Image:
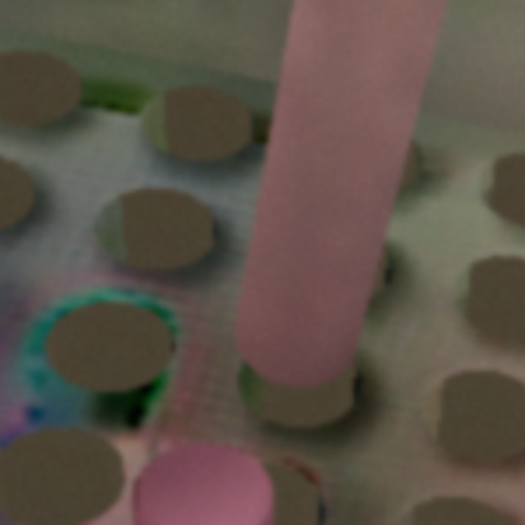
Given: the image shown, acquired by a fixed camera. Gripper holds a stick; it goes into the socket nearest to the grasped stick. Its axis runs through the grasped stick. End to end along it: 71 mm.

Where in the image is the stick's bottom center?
(296, 336)
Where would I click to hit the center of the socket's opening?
(300, 381)
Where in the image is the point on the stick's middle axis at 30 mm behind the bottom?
(356, 64)
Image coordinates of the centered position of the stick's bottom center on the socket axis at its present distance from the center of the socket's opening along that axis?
(301, 338)
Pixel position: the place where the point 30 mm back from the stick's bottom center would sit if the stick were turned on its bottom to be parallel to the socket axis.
(301, 8)
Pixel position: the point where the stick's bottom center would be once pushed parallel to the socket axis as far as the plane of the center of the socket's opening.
(295, 379)
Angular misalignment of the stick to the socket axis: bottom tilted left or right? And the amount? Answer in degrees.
Left, 6°
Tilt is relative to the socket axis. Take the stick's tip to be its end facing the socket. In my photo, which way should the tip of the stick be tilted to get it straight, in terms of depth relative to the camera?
Toward the camera
